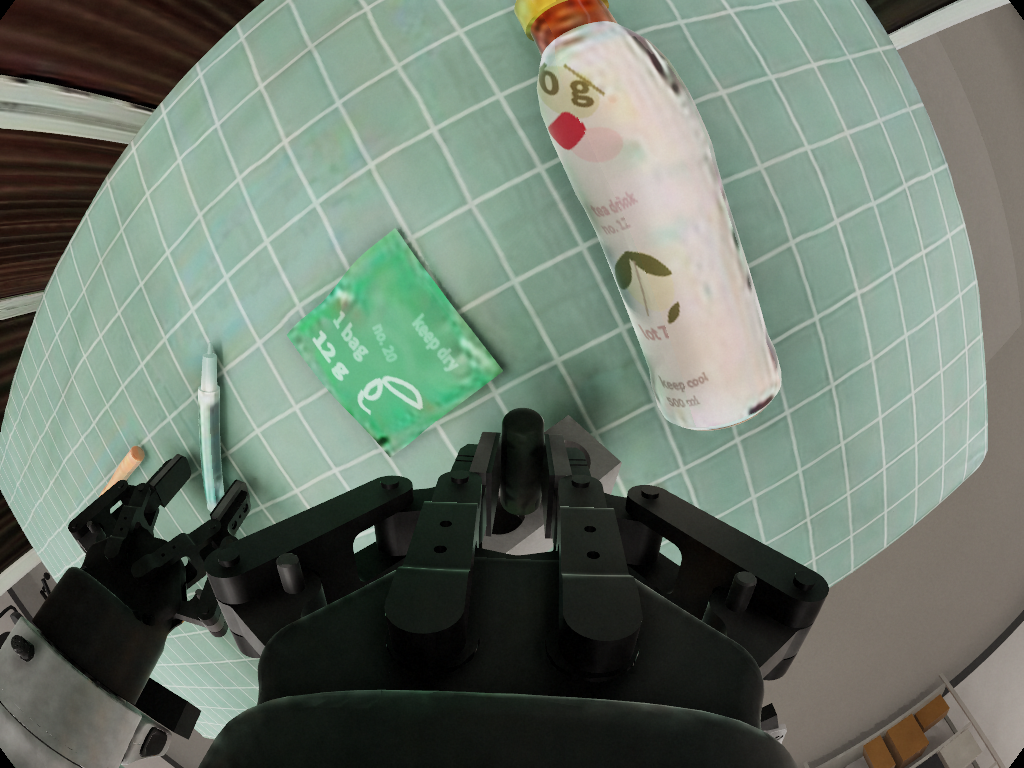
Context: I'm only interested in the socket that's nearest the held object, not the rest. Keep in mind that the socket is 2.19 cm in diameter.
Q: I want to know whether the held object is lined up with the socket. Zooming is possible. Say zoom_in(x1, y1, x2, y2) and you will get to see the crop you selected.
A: zoom_in(430, 380, 620, 570)
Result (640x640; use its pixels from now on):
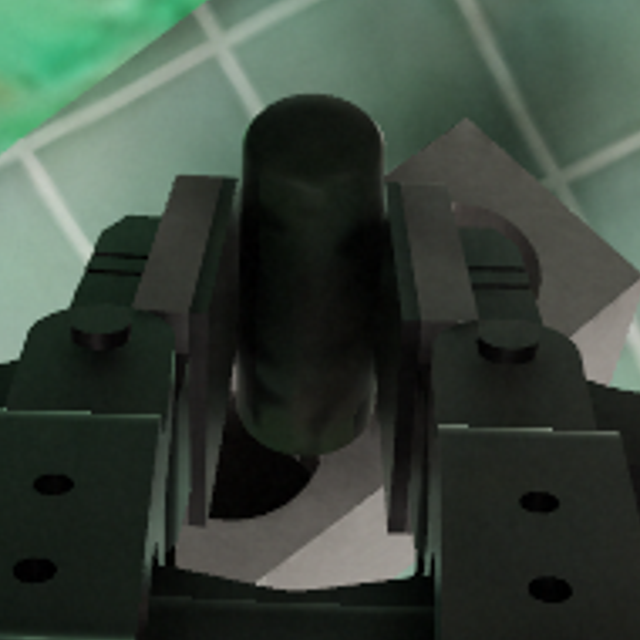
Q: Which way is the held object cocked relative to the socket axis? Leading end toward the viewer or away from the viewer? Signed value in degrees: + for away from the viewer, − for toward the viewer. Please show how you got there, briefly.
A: If it were straight, the held object would be seen about 26° from end-on
It's seen about 38° from end-on
Its rear end leans 38 - 26 = 12° away from the viewer, so its leading end points toward the viewer
Answer: -12
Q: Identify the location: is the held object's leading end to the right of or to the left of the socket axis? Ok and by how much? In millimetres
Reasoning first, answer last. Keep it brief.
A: Leading end at (305, 401), socket at (233, 437)
Gap along the axis ≈ 6.0 mm
Pushed straight in, it lands at (305, 423)
Its miss has a component of 73.8 px to the right
Scale that way ≈ 8.27 px/mm
Offset = 73.8 / 8.27 = 8.9 mm
Answer: right, 8.9 mm
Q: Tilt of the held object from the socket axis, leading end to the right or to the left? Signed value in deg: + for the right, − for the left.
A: -3
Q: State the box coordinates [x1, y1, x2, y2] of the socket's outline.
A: [142, 358, 324, 520]
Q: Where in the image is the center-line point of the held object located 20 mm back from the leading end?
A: (308, 287)
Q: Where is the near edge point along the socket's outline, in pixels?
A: (238, 520)
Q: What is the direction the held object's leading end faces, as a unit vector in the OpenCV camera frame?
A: [0.00, 0.80, 0.60]
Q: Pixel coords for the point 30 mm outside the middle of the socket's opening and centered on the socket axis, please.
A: (217, 315)
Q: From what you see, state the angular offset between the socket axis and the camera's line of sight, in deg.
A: 25°
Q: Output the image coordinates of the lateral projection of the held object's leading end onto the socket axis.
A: (230, 415)
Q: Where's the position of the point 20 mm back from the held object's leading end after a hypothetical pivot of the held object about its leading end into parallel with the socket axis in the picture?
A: (303, 318)
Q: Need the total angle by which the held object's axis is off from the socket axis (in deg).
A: 12°
